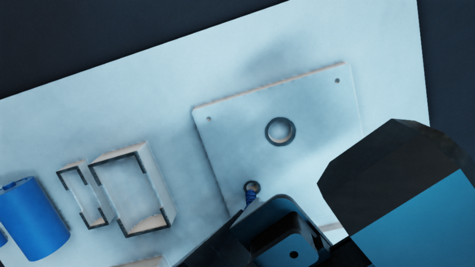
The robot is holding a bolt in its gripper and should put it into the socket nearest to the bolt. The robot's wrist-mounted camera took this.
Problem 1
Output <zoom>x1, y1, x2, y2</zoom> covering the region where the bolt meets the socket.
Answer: <zoom>200, 140, 300, 240</zoom>
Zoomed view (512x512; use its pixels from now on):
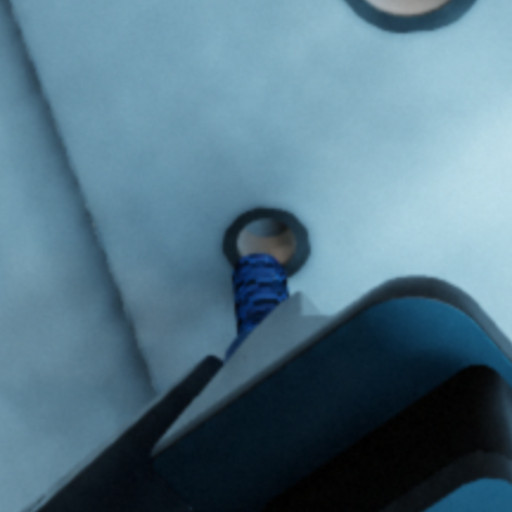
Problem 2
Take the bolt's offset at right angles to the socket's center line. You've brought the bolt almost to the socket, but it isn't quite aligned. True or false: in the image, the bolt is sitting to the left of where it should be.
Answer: True
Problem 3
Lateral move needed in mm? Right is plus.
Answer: 1.2 mm
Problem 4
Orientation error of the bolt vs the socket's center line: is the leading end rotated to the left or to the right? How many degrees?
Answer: left, 4°
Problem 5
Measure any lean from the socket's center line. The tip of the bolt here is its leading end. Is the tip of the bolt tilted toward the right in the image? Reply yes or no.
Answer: no
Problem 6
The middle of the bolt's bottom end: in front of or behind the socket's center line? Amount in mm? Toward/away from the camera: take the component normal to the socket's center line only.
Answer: behind, 1.7 mm
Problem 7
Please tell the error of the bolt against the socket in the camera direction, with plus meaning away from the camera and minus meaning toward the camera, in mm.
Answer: +1.7 mm
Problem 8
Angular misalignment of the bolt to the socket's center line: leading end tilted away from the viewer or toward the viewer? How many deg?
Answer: toward, 3°
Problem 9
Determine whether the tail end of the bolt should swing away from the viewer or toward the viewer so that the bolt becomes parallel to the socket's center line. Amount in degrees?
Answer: toward, 3°
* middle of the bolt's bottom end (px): [259, 275]
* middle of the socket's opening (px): [266, 244]
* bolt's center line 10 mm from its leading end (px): [264, 316]
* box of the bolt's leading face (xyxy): [231, 252, 286, 298]
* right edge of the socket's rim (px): [296, 245]
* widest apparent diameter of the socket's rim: 59 px
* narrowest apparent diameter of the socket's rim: 51 px
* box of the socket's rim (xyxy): [237, 219, 296, 270]
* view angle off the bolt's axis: 35°
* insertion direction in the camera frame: [0.05, -0.32, 0.94]
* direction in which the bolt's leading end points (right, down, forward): [-0.03, -0.38, 0.93]
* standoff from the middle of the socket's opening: 5.7 mm
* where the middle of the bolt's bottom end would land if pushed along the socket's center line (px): [259, 255]
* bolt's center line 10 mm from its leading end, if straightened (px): [258, 313]
